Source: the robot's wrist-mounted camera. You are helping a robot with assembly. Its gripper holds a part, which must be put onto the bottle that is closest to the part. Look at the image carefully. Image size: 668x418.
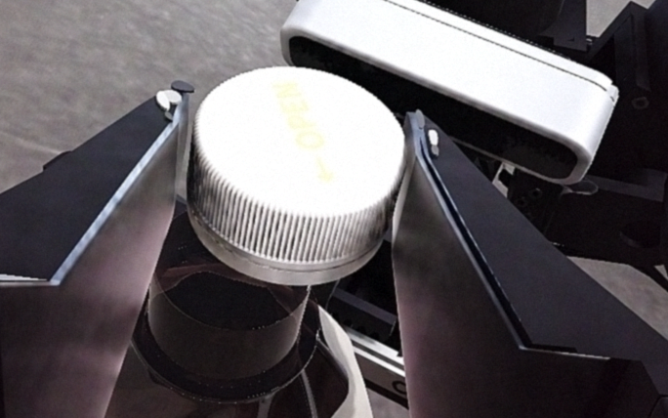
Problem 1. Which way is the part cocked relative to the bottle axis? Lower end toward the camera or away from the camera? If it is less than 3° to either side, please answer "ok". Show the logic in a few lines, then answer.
If it were straight, the part would be seen about 42° from end-on
It's seen about 44° from end-on
Its top leans 44 - 42 = 2° away from the camera, so its lower end points toward the camera
Final answer: ok

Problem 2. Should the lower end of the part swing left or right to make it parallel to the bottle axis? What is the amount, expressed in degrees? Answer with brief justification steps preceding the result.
Lower end at [287, 205]
10 mm back along its center line: [297, 157]
If it were straight, that would be at [298, 158]
The difference has a component of 1.3 px left
At about 7.1 px/mm, that's 1.3 / 7.1 = 0.2 mm
Its top leans asin(0.2 / 10) = 1° that way, so its lower end points right
Final answer: Left, 1°

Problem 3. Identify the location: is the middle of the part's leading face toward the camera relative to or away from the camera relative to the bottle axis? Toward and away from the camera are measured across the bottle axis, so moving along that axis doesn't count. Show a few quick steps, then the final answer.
Lower end at [287, 205], bottle at [233, 260]
Gap along the axis ≈ 9.3 mm
Pushed straight on, it lands at [278, 245]
Its miss has a component of 24.3 px away from the camera
Scale that way ≈ 5.14 px/mm
Offset = 24.3 / 5.14 = 4.7 mm
Final answer: Away

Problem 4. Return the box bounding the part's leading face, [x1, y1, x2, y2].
[186, 136, 386, 286]

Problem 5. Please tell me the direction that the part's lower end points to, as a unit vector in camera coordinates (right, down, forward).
[-0.14, 0.74, 0.66]

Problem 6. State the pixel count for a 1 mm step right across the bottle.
6.6

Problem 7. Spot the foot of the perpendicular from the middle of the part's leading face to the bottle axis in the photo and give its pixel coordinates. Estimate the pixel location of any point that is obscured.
[240, 221]

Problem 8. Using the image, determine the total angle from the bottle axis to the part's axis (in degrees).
2°
